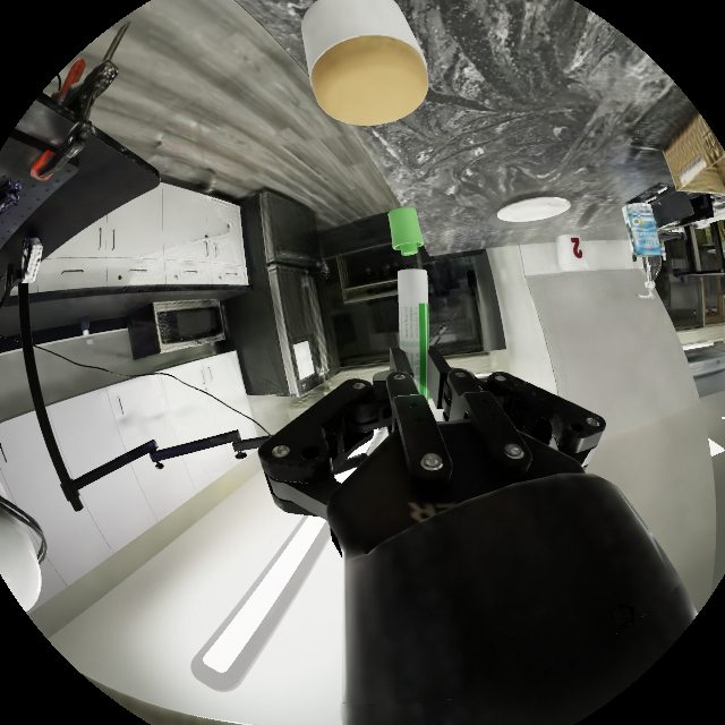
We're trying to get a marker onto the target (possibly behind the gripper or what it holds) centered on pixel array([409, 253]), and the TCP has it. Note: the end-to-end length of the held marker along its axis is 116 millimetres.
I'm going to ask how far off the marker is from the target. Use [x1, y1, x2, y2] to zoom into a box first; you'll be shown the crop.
[350, 240, 470, 360]
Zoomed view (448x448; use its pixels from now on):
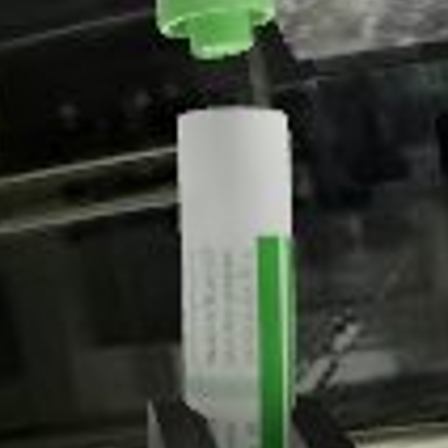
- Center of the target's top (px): (223, 51)
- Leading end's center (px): (232, 114)
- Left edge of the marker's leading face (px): (177, 116)
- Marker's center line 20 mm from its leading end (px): (237, 243)
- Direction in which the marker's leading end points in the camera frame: [-0.04, -0.99, -0.17]
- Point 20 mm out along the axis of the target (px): (244, 173)
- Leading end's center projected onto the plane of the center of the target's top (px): (219, 45)
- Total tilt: 7°
